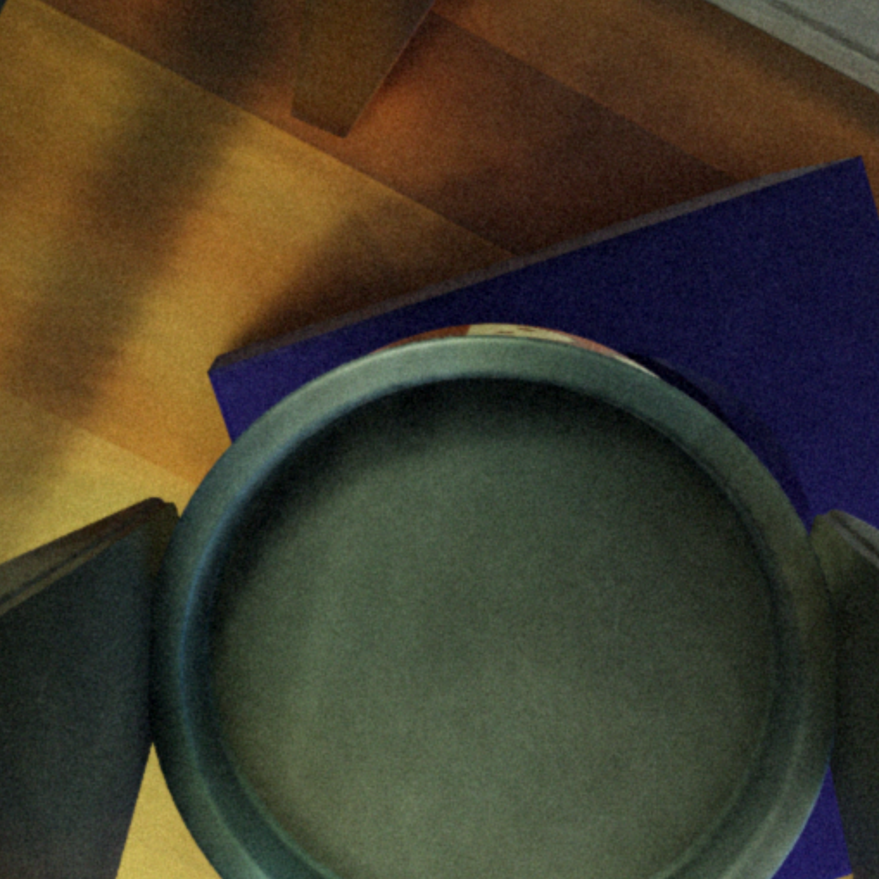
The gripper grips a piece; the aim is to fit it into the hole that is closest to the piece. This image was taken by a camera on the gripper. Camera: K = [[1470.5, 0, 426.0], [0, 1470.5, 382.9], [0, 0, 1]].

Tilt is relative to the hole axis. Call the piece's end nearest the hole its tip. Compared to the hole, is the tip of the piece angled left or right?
Right.

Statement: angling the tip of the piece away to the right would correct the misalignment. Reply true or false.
false

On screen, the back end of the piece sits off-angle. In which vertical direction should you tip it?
Up

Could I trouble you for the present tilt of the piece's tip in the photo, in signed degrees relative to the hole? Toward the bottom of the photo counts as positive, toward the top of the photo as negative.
-3.3°

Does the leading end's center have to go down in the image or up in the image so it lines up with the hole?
Down
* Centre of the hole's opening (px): (602, 572)
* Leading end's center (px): (494, 589)
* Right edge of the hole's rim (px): (816, 567)
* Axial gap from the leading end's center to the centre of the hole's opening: 37.3 mm
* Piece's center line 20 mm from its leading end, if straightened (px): (525, 631)
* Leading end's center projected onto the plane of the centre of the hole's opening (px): (453, 533)
